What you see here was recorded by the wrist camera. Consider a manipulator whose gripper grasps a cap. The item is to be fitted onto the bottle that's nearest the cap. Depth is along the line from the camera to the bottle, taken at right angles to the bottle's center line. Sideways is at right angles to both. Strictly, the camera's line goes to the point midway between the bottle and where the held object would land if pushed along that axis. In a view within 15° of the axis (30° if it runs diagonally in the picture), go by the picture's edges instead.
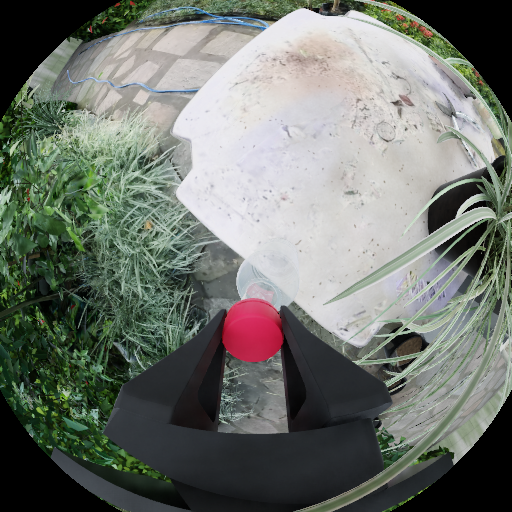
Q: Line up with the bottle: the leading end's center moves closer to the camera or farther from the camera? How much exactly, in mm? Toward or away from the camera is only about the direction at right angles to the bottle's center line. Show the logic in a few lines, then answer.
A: Leading end at (253, 322), bottle at (257, 306)
Gap along the axis ≈ 30.4 mm
Pushed straight on, it lands at (262, 301)
Its miss has a component of 6.4 px closer to the camera
Scale that way ≈ 1.24 px/mm
Offset = 6.4 / 1.24 = 5.2 mm
=> Farther, 5.2 mm
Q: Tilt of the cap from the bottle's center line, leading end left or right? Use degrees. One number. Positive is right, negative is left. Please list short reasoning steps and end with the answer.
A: Leading end at (253, 322)
10 mm back along its center line: (253, 332)
If it were straight, that would be at (249, 331)
The difference has a component of 3.4 px right
At about 1.89 px/mm, that's 3.4 / 1.89 = 1.8 mm
Its rear end leans asin(1.8 / 10) = 10° that way, so its leading end points left
=> -10
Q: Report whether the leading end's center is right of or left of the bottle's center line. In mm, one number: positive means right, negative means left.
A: 1.9
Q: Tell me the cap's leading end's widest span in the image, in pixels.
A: 55 px
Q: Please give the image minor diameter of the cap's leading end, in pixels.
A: 46 px
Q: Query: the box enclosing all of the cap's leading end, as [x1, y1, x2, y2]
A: [225, 297, 281, 344]
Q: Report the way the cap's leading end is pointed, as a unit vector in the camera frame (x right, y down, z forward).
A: [0.00, -0.21, 0.98]
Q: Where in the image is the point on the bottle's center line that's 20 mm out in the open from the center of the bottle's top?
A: (251, 319)
